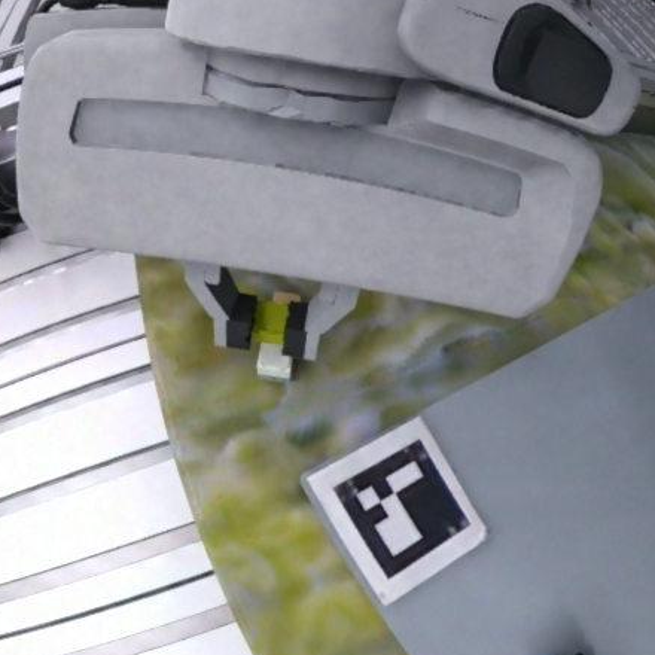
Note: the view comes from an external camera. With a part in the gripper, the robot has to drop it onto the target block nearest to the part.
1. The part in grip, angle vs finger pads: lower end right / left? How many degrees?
0 deg

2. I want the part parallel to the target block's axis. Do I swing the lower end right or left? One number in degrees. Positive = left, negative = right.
0

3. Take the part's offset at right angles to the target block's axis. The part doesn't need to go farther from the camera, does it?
No, it doesn't.

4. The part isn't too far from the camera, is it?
Yes, it is.

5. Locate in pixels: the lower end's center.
(271, 327)

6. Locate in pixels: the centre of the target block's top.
(277, 344)

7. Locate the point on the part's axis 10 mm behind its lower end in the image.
(271, 317)

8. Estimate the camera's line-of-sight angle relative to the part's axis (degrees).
25 deg

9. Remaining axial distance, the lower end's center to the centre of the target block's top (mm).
10.9 mm

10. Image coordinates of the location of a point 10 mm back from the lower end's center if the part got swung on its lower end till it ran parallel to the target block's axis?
(271, 317)

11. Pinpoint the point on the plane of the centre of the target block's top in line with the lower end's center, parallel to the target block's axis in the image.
(271, 337)
